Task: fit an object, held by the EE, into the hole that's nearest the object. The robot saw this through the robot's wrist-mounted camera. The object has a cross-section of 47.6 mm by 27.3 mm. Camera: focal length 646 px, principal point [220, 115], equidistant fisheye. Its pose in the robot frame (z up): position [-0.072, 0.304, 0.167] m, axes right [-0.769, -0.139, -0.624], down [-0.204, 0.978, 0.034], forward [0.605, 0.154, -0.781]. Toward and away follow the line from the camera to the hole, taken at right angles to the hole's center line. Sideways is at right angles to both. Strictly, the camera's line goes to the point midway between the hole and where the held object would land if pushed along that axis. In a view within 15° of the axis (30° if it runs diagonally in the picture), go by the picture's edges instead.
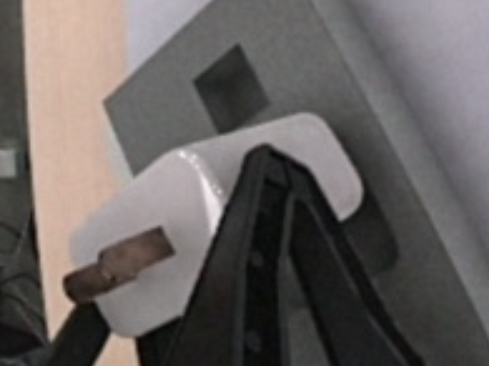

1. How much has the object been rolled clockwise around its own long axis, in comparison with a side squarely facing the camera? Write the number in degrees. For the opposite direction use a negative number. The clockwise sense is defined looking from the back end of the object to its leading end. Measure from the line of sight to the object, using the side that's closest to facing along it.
-6
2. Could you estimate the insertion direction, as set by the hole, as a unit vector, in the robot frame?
[0.00, 0.00, -1.00]
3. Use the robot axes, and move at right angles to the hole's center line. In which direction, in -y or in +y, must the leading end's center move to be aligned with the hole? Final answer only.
+y
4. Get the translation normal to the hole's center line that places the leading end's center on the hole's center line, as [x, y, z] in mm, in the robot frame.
[-8.7, 13.8, 0.0]
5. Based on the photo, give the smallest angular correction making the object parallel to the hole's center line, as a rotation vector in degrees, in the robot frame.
[5, 4, 0]
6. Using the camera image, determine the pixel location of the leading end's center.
[277, 194]
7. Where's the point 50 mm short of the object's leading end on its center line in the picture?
[142, 255]
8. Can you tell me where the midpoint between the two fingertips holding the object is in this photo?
[193, 223]
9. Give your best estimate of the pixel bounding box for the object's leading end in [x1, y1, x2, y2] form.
[202, 113, 364, 265]
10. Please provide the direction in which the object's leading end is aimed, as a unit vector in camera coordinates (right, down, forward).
[0.59, -0.14, 0.80]
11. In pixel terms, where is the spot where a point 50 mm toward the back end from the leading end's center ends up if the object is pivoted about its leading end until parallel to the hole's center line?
[133, 228]
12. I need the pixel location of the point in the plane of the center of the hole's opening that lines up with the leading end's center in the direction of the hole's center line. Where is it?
[289, 192]
